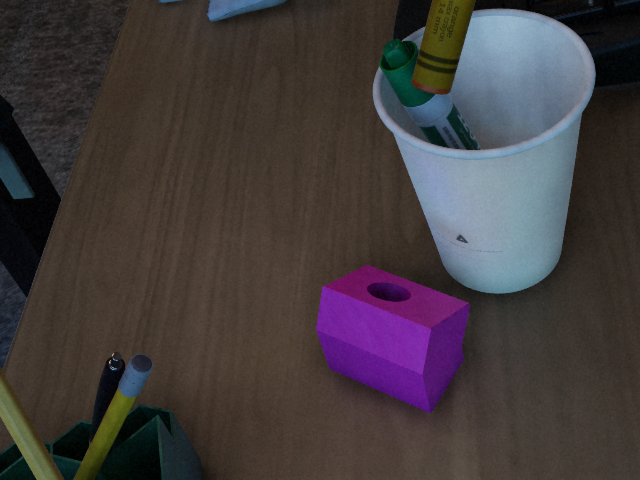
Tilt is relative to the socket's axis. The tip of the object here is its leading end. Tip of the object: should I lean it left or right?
Right.
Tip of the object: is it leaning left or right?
Left.
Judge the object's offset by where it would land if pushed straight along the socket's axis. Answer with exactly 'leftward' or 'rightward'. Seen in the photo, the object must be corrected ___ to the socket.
leftward
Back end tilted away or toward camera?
toward
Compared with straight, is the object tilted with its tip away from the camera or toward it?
It's tilted with its tip away from the camera.
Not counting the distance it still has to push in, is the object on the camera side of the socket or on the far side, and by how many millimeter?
On the camera side, 4.2 mm.
